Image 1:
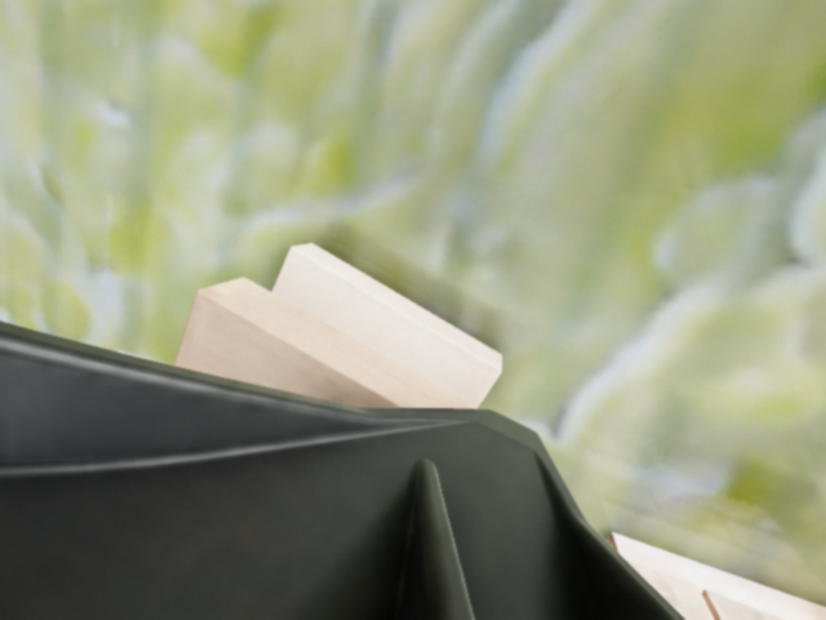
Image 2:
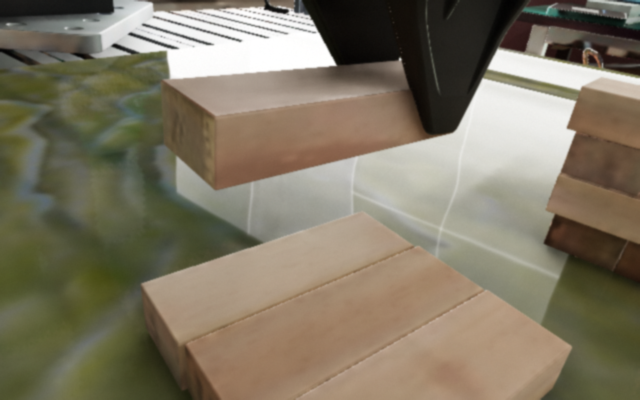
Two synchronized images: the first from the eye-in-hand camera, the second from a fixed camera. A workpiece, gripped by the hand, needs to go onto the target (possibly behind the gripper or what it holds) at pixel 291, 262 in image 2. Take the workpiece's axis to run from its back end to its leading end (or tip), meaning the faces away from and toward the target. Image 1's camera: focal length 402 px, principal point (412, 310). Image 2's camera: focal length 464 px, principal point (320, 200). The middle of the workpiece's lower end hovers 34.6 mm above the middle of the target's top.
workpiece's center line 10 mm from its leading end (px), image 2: (330, 100)
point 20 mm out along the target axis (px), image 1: (353, 361)

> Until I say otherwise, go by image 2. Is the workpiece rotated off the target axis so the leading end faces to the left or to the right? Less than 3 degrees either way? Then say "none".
none
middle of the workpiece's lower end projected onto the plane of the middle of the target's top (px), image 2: (314, 250)
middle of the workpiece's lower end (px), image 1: (367, 400)
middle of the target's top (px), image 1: (376, 339)
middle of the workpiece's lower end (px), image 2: (326, 138)

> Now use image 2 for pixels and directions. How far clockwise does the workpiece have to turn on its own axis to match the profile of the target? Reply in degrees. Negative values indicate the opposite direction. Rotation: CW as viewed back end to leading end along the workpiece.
2

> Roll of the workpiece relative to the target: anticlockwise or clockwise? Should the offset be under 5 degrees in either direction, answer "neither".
neither
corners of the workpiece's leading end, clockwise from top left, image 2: (163, 145), (392, 106), (454, 133), (214, 191)

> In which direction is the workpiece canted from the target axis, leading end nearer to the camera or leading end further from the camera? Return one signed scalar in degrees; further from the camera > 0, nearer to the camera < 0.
0

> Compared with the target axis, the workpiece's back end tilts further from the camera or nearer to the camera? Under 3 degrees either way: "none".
none
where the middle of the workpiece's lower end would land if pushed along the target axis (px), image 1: (403, 351)
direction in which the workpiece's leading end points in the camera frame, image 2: [-0.11, 0.87, 0.49]
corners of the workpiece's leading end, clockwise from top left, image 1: (243, 275), (544, 444), (487, 522), (214, 362)

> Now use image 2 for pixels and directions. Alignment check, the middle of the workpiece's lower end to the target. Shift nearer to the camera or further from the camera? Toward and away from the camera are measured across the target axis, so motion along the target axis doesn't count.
nearer
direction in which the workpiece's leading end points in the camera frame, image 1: [0.21, -0.25, 0.94]
